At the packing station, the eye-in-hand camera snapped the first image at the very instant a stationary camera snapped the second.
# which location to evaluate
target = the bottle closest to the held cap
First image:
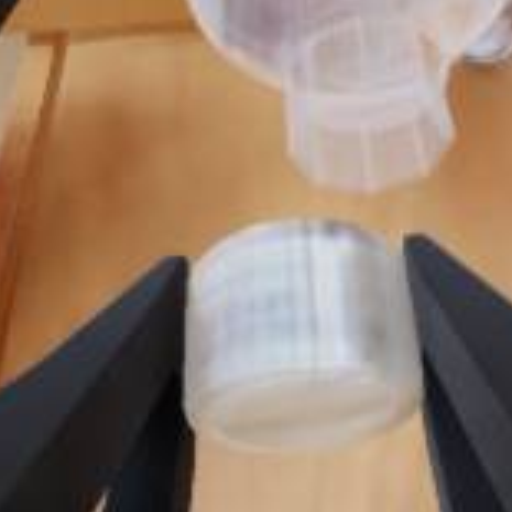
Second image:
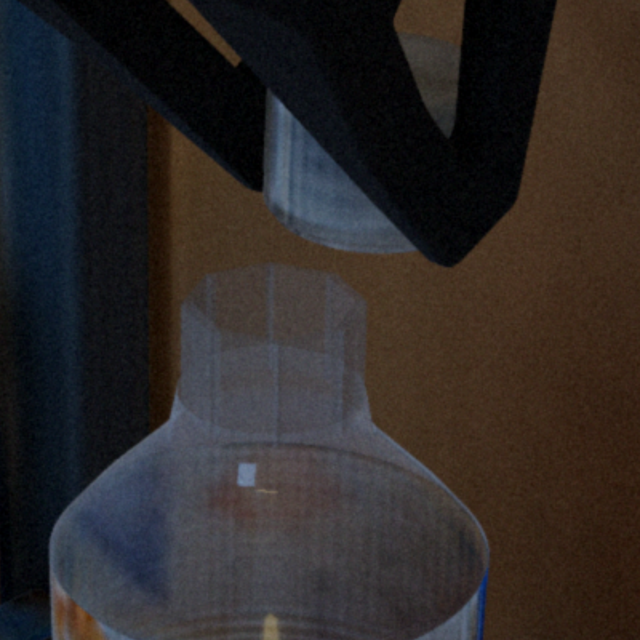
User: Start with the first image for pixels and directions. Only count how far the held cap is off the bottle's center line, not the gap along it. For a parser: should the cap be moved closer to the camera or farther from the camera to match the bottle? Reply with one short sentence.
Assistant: It should be moved closer to the camera.
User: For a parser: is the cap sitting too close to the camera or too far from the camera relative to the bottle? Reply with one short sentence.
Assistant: It is too far from the camera.
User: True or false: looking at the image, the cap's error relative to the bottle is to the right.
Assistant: False
